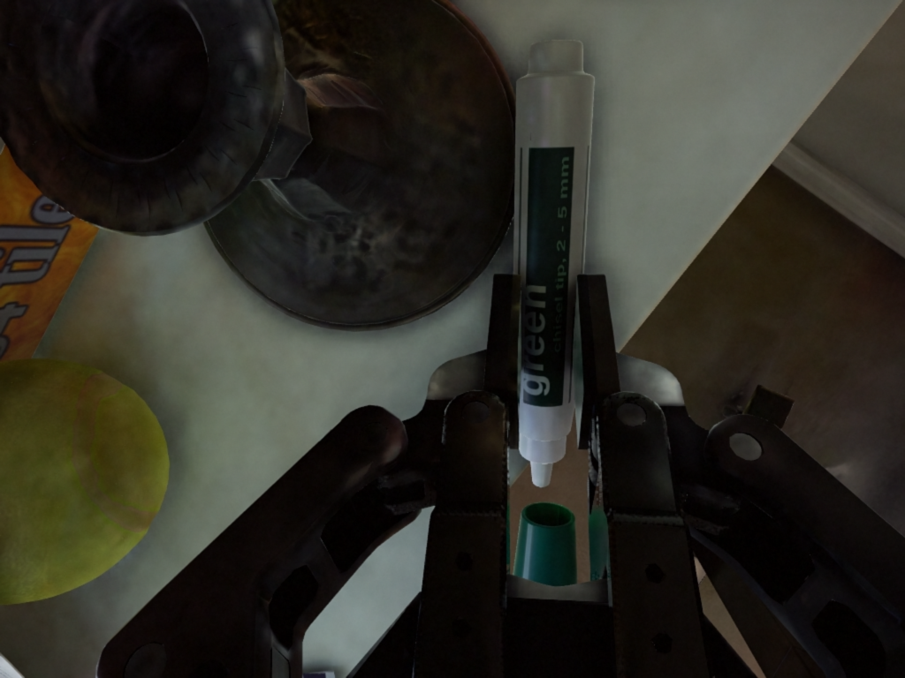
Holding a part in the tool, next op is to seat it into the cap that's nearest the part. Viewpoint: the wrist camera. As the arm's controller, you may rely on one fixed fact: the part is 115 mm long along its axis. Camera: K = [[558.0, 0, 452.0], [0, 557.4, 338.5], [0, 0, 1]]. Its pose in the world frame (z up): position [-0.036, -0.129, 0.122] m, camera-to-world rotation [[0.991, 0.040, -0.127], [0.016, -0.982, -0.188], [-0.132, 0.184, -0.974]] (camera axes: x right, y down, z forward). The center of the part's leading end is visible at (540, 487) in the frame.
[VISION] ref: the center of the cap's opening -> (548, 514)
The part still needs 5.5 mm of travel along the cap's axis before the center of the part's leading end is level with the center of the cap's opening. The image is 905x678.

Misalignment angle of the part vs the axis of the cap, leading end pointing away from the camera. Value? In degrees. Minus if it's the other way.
11

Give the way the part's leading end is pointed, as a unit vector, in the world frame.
[0.02, -0.98, -0.18]

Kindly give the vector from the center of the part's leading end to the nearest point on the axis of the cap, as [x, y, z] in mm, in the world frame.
[2.1, 0.0, 5.1]

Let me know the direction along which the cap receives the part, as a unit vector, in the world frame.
[0.00, -1.00, 0.00]

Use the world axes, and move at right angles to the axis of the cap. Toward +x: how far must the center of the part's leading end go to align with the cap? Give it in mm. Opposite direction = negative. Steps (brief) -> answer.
Move to the right ≈ 2.4 mm, along [1.00, 0.00, 0.05]
Move further from the camera ≈ -5.0 mm, along [0.05, 0.00, -1.00]
x: 2.4 × 1.0 + -5.0 × 0.05 = 2.2 mm
So: 2.2

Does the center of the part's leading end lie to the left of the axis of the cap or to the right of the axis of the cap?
Left

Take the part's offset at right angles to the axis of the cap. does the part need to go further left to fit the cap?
no

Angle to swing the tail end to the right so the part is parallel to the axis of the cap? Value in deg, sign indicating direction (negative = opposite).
0

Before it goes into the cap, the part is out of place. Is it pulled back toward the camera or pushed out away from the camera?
Pushed out

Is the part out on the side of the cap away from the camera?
Yes

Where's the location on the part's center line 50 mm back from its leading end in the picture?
(546, 325)

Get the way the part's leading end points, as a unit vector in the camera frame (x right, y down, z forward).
[0.03, 0.93, 0.36]

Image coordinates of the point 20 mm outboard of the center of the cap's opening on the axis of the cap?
(551, 447)

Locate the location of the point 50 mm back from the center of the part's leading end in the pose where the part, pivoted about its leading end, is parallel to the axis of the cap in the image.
(549, 317)

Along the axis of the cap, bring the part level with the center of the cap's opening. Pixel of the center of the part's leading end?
(540, 505)

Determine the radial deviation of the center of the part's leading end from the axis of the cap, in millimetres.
5.6 mm

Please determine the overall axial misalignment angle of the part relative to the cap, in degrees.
11°
